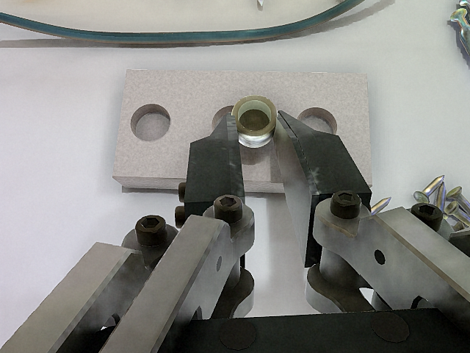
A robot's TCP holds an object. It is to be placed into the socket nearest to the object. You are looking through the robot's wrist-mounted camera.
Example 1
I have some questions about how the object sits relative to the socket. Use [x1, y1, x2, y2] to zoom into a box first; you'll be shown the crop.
[180, 70, 330, 220]
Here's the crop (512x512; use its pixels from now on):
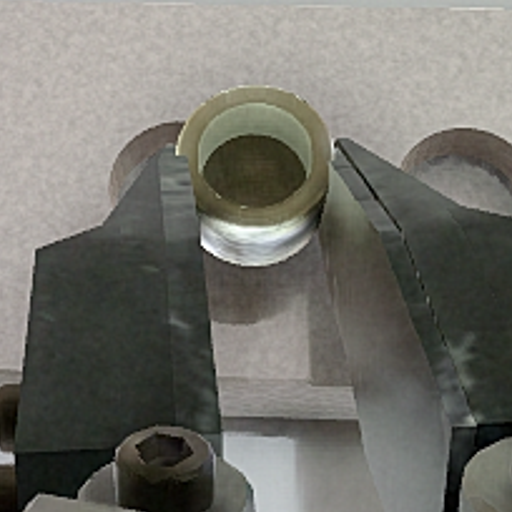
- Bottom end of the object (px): [252, 204]
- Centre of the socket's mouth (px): [178, 185]
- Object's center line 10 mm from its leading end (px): [254, 162]
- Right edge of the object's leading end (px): [323, 199]
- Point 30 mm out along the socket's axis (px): [160, 52]
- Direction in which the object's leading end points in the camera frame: [0.03, 0.29, 0.96]
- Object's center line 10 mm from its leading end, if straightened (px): [252, 164]
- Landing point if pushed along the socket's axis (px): [253, 238]

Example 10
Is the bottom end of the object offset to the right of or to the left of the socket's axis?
Right

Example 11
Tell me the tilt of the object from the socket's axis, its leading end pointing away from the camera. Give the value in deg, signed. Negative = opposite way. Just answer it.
-1

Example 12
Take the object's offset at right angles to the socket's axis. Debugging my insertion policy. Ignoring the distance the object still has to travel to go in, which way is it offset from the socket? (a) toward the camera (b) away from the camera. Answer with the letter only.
a
